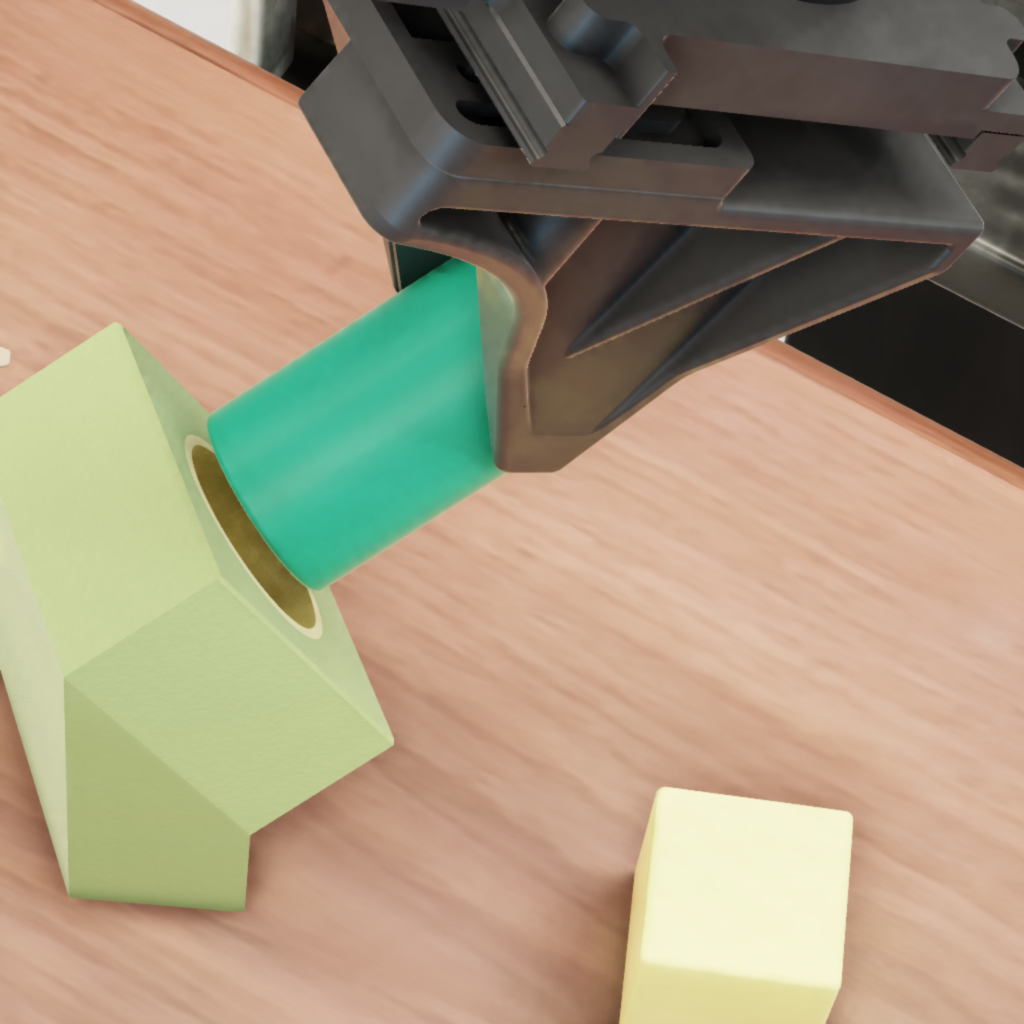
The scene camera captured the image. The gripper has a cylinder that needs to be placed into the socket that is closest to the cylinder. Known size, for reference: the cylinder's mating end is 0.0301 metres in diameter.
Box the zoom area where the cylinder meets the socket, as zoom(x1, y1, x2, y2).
zoom(20, 280, 510, 770)
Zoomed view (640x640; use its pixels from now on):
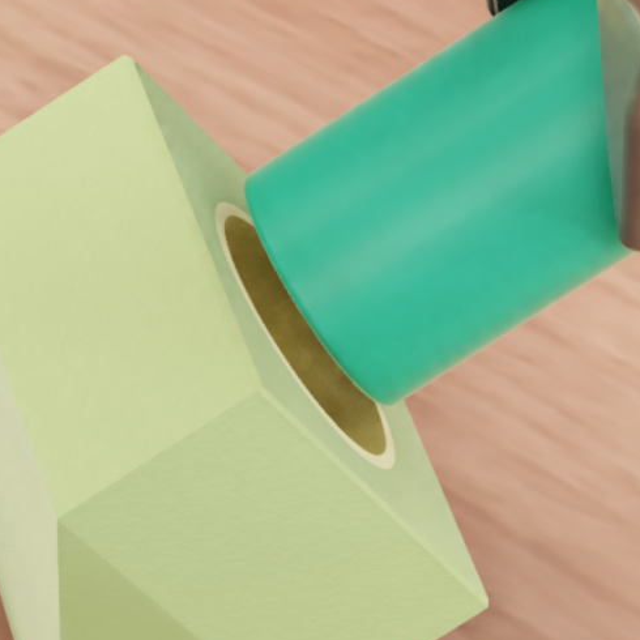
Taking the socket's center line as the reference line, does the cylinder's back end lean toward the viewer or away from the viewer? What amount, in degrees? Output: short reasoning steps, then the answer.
Leading end at [316, 293]
30 mm back along its center line: [548, 149]
If it were straight, that would be at [545, 146]
The difference has a component of 0.9 px away from the viewer
At about 1.32 px/mm, that's 0.9 / 1.32 = 0.7 mm
Its back end leans asin(0.7 / 30) = 1° that way, so its leading end points toward the viewer
So: Away, 1°
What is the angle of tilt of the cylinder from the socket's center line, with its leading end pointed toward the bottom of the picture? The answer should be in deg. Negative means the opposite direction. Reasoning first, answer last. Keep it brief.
Leading end at [316, 293]
30 mm back along its center line: [548, 149]
If it were straight, that would be at [545, 146]
The difference has a component of 4.4 px toward the bottom of the picture
At about 9.25 px/mm, that's 4.4 / 9.25 = 0.5 mm
Its back end leans asin(0.5 / 30) = 1° that way, so its leading end points toward the top of the picture
So: -1
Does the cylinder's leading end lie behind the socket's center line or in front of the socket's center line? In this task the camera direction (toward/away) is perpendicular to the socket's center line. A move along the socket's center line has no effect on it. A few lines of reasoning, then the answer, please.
Leading end at [316, 293], socket at [306, 335]
Gap along the axis ≈ 3.0 mm
Pushed straight in, it lands at [293, 308]
Its miss has a component of 3.8 px away from the viewer
Scale that way ≈ 1.89 px/mm
Offset = 3.8 / 1.89 = 2.0 mm
So: Behind
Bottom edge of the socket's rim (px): [383, 454]
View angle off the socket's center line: 78°
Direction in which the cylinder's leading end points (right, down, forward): [-0.85, 0.52, 0.12]
